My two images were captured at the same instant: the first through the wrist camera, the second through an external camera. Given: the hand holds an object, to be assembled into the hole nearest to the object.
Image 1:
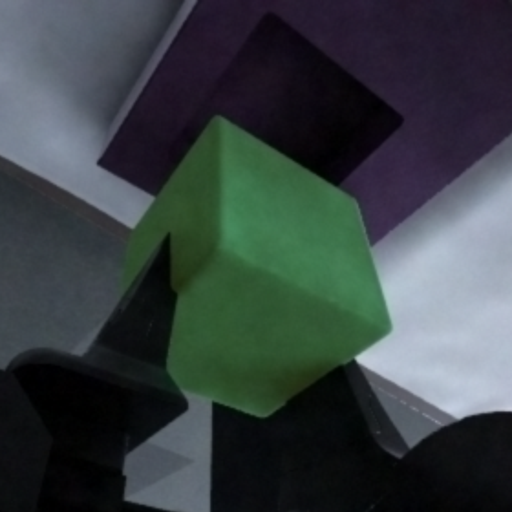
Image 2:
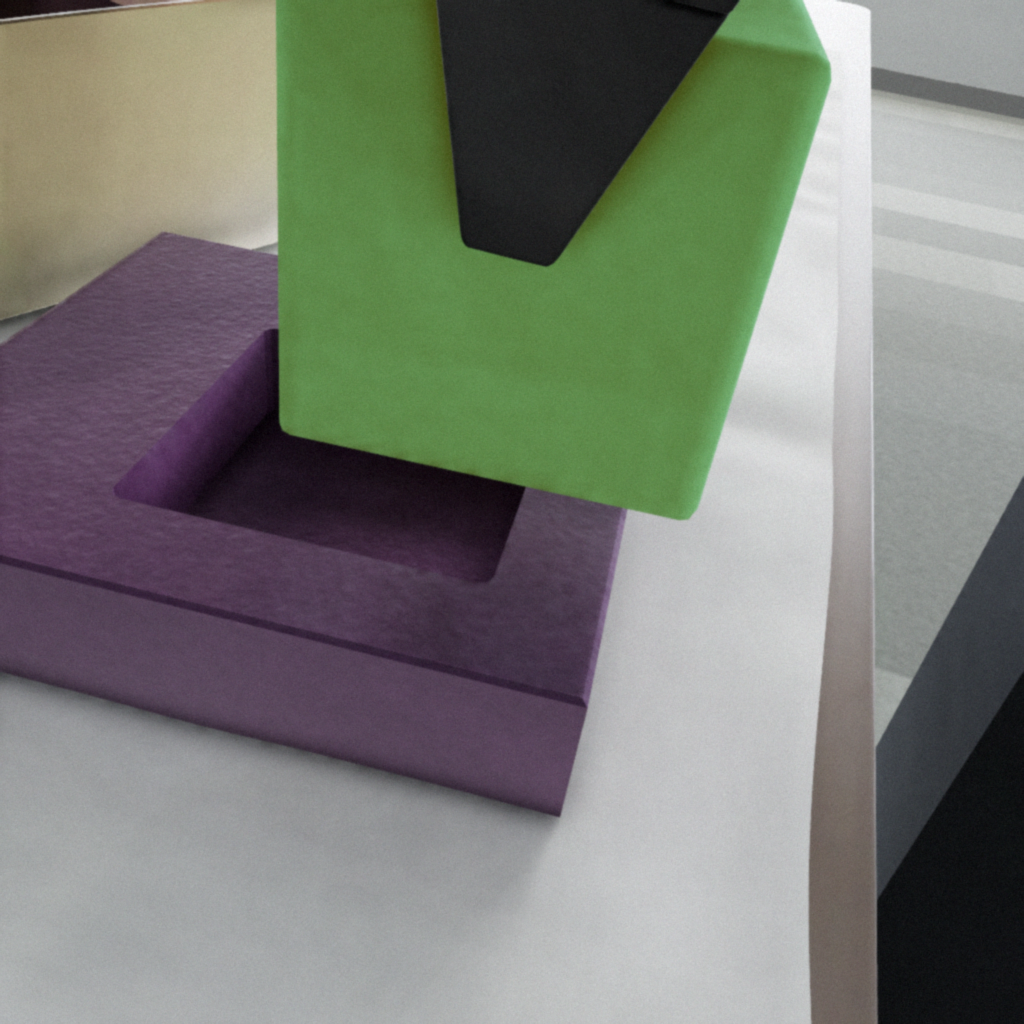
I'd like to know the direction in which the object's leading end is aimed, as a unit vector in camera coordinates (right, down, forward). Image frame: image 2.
[-0.14, 0.79, 0.59]
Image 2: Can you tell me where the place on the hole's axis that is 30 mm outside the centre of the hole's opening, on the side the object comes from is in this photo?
(366, 276)
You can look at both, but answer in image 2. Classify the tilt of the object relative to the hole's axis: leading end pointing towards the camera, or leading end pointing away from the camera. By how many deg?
towards, 1°
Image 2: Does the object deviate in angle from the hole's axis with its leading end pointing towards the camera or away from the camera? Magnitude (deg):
towards, 1°
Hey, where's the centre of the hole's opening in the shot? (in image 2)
(361, 435)
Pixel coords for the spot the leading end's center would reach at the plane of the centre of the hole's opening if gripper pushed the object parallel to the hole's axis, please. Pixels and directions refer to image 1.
(238, 190)
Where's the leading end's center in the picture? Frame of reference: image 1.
(239, 216)
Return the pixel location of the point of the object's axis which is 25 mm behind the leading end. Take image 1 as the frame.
(241, 264)
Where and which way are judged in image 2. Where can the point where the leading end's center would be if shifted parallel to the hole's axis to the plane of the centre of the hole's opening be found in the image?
(506, 465)
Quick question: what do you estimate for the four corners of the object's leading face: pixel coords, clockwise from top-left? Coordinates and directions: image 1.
(216, 110), (357, 198), (255, 293), (129, 233)
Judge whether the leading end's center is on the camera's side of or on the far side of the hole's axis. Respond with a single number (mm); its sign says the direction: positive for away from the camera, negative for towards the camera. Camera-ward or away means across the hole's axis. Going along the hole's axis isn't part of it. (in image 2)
-5
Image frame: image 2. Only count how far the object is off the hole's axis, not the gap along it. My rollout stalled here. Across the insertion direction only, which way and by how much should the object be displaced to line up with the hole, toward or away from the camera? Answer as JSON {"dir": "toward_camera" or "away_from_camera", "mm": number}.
{"dir": "away_from_camera", "mm": 5}
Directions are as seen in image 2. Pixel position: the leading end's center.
(518, 383)
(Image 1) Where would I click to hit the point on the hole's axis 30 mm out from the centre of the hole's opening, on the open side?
(288, 188)
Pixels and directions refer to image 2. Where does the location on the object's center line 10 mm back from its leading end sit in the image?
(527, 328)
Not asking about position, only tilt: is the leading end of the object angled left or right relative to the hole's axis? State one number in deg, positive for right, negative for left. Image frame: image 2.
-1
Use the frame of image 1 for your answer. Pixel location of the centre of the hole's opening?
(280, 139)
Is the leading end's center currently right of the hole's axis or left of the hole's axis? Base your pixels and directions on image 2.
right
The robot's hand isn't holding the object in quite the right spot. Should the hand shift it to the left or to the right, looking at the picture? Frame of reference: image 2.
It should shift it to the left.
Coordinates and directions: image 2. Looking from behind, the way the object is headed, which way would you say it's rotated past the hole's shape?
Counterclockwise.
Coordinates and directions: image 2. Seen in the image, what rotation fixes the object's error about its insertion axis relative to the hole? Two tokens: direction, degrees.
clockwise 2
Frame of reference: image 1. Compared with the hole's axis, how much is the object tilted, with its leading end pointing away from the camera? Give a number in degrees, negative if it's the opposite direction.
-1
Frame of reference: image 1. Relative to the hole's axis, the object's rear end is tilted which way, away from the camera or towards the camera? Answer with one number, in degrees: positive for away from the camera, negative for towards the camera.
+1
